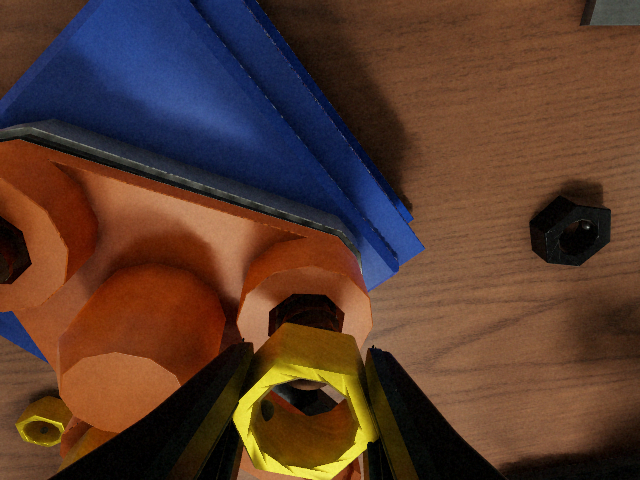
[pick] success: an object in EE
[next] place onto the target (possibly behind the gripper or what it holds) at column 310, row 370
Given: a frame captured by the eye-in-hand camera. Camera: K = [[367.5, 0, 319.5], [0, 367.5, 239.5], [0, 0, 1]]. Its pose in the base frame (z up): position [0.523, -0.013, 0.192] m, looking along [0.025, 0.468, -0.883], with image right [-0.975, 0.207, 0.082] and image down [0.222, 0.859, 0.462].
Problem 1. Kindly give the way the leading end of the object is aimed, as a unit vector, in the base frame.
[-0.06, 0.22, -0.97]
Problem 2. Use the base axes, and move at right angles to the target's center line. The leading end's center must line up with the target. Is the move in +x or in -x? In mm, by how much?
-x, 0.3 mm
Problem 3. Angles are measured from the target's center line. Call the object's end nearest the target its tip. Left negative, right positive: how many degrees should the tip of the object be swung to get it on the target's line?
-6°
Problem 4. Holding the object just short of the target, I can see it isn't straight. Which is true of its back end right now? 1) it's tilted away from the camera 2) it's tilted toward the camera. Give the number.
2
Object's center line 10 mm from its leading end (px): (305, 405)
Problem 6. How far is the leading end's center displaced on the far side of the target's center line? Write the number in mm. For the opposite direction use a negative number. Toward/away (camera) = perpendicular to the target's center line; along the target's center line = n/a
-2.4
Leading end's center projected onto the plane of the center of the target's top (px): (306, 364)
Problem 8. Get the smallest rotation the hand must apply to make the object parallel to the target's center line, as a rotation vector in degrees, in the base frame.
[-13, -3, 0]
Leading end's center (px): (307, 378)
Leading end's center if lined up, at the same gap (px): (311, 384)
